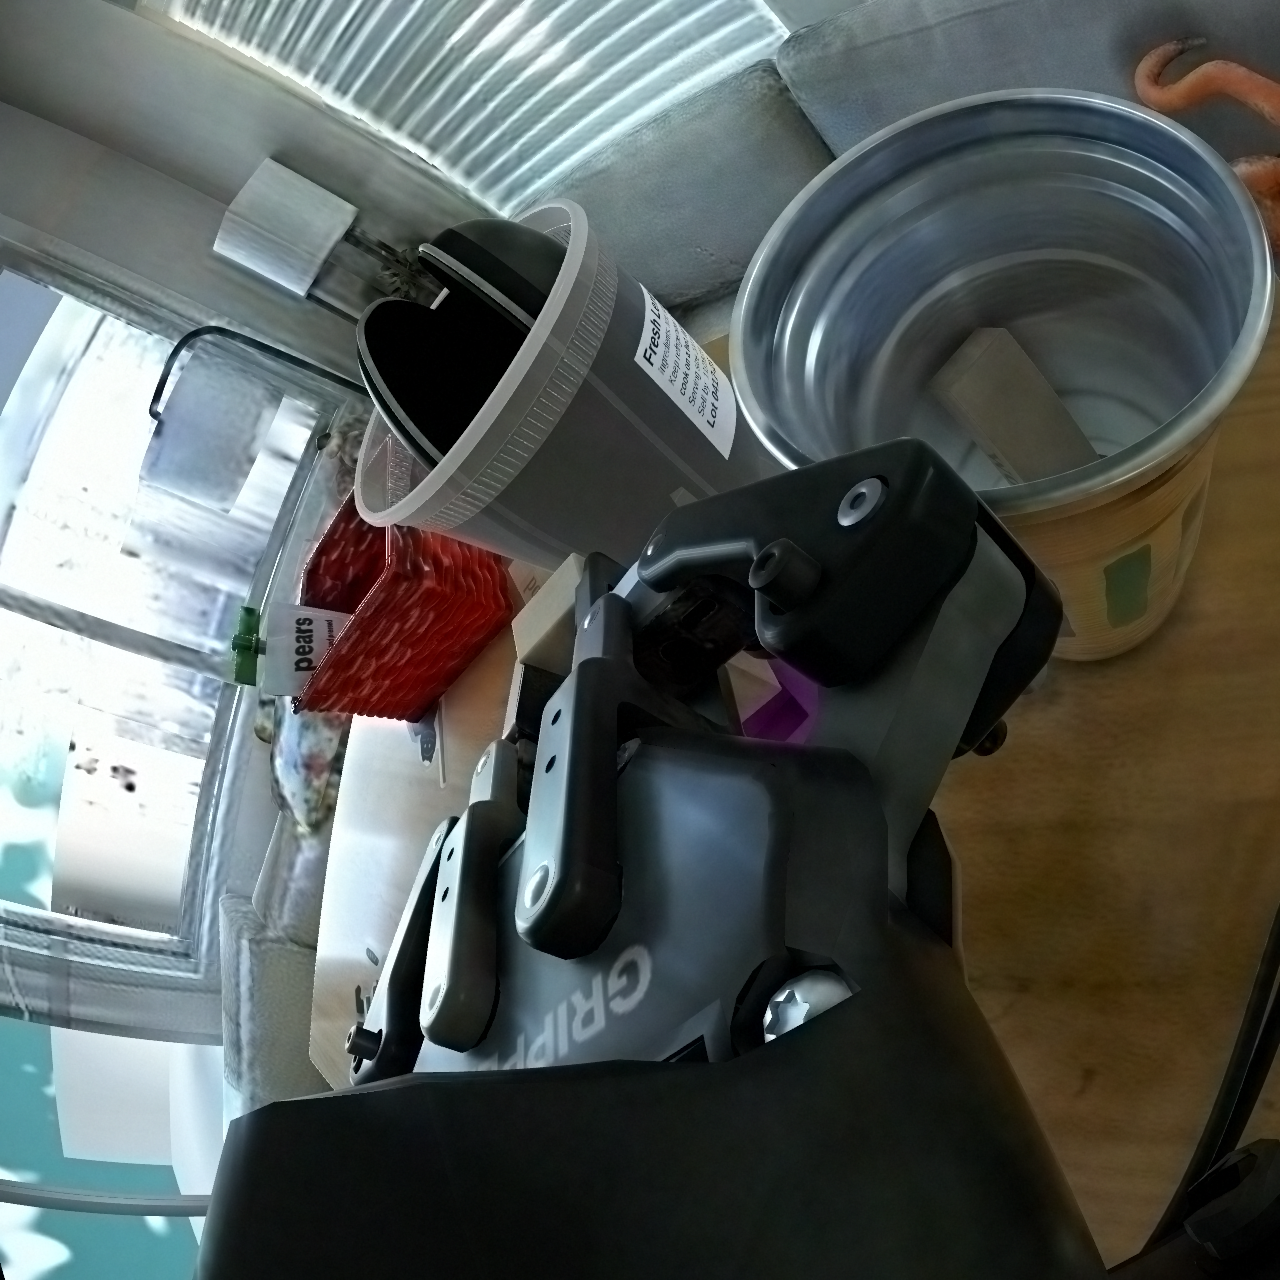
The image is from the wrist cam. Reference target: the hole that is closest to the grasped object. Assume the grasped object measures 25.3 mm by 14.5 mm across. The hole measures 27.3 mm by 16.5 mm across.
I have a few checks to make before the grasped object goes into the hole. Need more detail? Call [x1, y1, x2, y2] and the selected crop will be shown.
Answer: [470, 530, 850, 910]
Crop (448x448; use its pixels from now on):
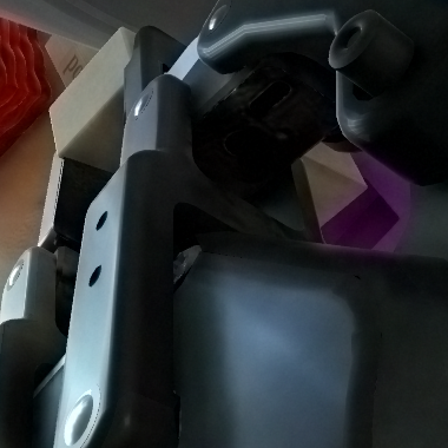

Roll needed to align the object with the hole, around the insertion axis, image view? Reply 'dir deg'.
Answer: ccw 10

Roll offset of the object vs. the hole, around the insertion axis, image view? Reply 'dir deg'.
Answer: cw 10

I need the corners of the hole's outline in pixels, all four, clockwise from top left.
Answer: [364, 176], [400, 218], [328, 293], [297, 249]

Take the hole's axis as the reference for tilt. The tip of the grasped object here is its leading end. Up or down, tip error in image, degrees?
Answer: Down 2°

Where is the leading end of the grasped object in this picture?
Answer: [322, 197]

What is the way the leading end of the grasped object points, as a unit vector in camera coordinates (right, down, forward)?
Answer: [0.71, 0.33, 0.63]

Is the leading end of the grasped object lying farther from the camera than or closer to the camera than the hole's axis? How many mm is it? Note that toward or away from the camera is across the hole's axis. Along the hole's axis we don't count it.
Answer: Farther, 6.8 mm

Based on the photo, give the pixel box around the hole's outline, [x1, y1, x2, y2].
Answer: [297, 176, 400, 293]

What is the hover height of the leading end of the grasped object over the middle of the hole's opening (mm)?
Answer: 6.9 mm

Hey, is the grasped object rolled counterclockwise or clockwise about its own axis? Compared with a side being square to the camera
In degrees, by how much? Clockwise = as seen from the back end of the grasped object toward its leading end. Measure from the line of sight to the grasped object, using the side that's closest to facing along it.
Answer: Clockwise, 33°

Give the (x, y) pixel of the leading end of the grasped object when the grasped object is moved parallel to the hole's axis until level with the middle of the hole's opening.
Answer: [336, 202]

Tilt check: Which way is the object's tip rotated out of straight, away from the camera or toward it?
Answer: The tip is rotated 4° toward the camera.

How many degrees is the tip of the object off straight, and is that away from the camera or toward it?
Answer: 4°, toward the camera

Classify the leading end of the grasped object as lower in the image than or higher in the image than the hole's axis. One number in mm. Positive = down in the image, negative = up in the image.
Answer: -6.9

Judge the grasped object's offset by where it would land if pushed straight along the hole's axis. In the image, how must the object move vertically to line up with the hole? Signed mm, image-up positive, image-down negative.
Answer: -6.9 mm
